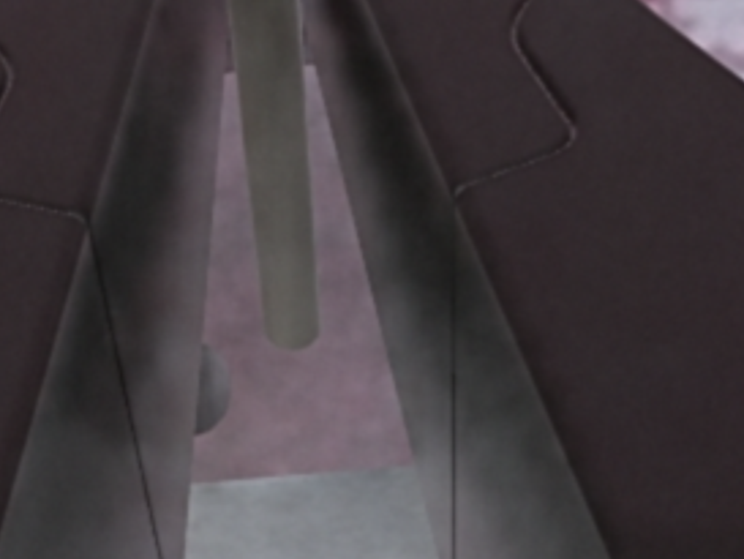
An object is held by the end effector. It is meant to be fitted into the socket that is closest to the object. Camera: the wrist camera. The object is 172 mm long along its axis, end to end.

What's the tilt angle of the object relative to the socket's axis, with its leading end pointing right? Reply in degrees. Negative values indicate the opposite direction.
-2

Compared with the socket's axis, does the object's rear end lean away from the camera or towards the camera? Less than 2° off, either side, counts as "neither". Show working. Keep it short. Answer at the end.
If it were straight, the object would be seen about 36° from end-on
It's seen about 45° from end-on
Its rear end leans 45 - 36 = 9° away from the camera, so its leading end points towards the camera
Answer: away

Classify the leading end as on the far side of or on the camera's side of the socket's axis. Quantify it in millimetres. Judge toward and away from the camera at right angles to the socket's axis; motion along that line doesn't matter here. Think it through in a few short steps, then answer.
Leading end at (293, 332), socket at (174, 389)
Gap along the axis ≈ 9.5 mm
Pushed straight in, it lands at (301, 404)
Its miss has a component of 35.3 px towards the camera
Scale that way ≈ 10.89 px/mm
Offset = 35.3 / 10.89 = 3.2 mm
Answer: 3.2 mm to the camera's side
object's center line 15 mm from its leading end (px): (279, 182)
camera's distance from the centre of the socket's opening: 16.8 cm
